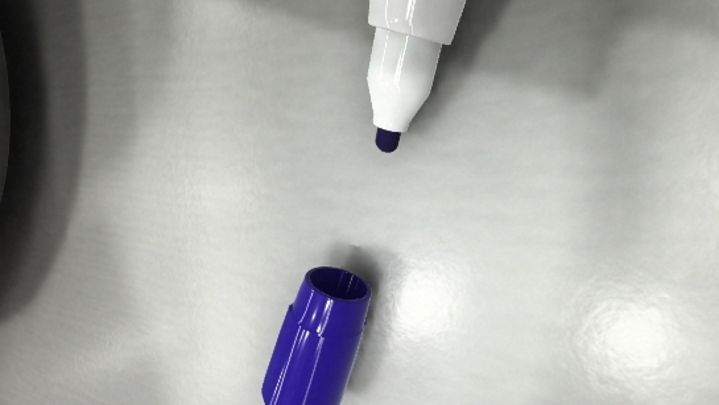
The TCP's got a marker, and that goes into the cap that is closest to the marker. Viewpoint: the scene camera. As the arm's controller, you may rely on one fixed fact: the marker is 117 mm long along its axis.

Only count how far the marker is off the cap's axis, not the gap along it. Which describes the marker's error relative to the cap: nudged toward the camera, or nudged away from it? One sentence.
It's nudged away from the camera.

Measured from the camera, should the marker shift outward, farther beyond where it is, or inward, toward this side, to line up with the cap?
Inward

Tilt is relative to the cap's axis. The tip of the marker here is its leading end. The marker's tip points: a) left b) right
b

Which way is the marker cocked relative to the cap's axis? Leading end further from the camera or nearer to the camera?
Further
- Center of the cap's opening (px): (339, 283)
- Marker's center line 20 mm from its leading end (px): (408, 44)
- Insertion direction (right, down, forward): [-0.33, 0.91, 0.25]
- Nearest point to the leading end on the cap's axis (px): (382, 151)
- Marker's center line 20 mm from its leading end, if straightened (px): (419, 49)
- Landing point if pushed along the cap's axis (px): (342, 280)
